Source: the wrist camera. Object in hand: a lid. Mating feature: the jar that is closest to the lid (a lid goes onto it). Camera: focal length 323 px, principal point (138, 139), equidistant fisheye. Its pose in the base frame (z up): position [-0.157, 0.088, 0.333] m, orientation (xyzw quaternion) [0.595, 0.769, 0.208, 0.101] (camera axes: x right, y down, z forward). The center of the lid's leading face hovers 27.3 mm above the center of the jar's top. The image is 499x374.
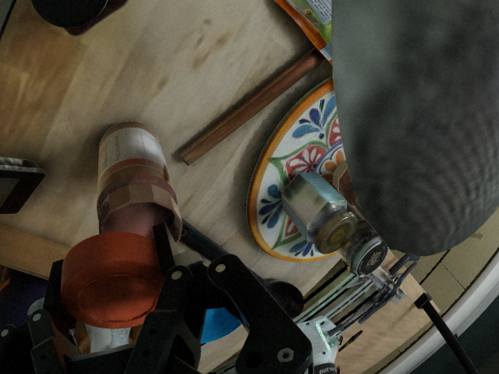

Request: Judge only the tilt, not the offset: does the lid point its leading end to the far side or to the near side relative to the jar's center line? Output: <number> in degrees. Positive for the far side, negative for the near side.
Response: 3
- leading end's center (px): (115, 271)
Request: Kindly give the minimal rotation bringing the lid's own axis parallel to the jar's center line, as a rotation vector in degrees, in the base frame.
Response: [0, 4, 0]
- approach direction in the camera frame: [-0.09, -0.44, 0.89]
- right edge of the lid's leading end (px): (169, 265)
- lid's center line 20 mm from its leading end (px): (118, 300)
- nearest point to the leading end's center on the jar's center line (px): (146, 267)
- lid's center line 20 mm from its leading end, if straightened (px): (117, 301)
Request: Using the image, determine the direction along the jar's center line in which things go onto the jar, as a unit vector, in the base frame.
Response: [0.00, 0.00, -1.00]
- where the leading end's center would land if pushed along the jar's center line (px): (114, 237)
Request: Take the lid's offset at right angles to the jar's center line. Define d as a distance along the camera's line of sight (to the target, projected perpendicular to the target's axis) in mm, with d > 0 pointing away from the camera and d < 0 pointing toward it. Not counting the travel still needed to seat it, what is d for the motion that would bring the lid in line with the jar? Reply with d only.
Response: -1
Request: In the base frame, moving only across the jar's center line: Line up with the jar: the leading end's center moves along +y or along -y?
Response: +y
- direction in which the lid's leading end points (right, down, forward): [-0.11, -0.39, 0.92]
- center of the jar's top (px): (141, 233)
